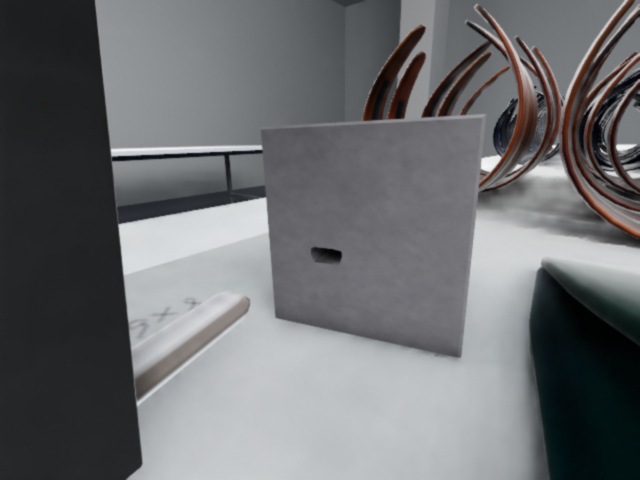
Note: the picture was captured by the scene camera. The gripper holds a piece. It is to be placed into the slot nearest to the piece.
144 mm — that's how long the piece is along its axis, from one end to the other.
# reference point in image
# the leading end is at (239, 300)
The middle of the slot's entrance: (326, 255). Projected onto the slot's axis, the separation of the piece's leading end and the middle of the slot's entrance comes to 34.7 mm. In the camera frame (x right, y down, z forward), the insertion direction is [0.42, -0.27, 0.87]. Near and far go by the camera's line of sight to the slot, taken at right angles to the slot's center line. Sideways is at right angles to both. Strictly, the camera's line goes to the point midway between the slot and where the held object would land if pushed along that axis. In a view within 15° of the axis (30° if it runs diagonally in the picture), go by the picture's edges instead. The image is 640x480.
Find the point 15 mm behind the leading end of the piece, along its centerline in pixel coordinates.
(172, 348)
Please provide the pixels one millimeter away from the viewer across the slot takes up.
3.1
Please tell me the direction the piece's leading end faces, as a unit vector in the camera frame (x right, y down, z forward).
[0.47, -0.34, 0.82]
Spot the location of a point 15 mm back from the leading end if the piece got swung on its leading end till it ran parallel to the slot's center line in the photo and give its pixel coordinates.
(176, 343)
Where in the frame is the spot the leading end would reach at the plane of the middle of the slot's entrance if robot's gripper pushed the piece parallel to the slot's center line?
(317, 247)
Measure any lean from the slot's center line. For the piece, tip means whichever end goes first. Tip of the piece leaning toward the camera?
Yes
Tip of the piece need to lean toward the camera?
No
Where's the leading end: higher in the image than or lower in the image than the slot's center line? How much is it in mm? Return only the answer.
Higher, 3 mm
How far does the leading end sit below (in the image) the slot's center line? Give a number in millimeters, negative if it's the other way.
-3
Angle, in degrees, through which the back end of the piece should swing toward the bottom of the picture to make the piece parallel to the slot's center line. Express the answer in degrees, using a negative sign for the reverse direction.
-1
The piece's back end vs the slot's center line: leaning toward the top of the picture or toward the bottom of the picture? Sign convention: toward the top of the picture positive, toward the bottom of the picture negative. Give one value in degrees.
-1
